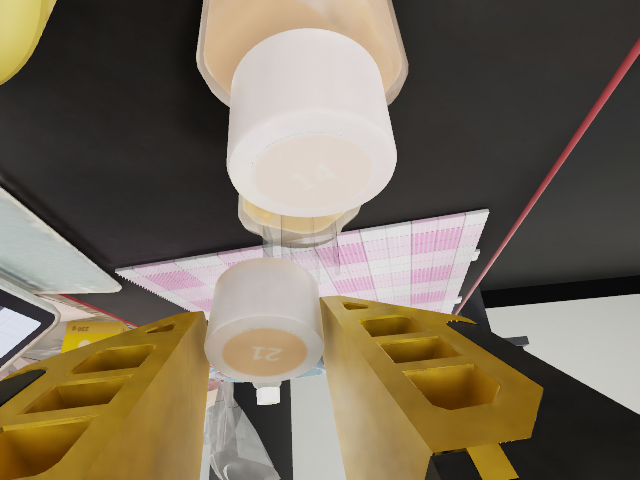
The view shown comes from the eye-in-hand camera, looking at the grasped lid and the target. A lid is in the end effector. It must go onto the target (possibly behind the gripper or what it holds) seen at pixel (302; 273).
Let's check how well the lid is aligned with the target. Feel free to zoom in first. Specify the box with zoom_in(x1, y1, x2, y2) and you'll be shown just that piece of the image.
zoom_in(120, 180, 380, 440)
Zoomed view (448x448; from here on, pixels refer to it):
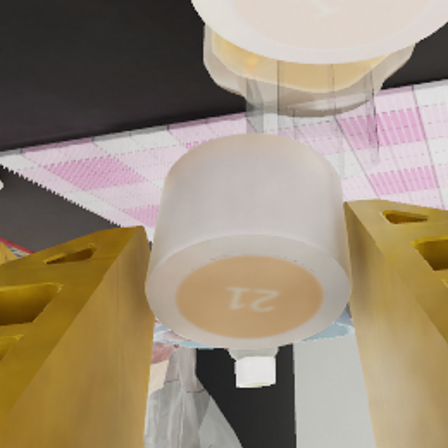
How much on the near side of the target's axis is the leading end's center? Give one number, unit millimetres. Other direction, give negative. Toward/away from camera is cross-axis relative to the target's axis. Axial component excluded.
+0.9
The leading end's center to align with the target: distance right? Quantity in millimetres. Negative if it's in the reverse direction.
+10.1
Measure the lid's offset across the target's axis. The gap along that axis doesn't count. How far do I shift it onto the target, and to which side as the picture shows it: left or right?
10.1 mm to the right
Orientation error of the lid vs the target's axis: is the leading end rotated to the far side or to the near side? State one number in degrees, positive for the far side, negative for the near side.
+22
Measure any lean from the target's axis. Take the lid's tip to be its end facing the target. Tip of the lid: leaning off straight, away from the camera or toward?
Away
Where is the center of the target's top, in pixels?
(315, 160)
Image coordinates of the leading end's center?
(254, 196)
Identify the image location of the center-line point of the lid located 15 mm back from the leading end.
(251, 276)
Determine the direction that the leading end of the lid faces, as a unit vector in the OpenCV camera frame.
[-0.08, -0.64, 0.76]
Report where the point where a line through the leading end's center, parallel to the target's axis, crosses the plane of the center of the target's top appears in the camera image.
(254, 160)
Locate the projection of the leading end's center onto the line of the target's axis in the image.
(316, 195)
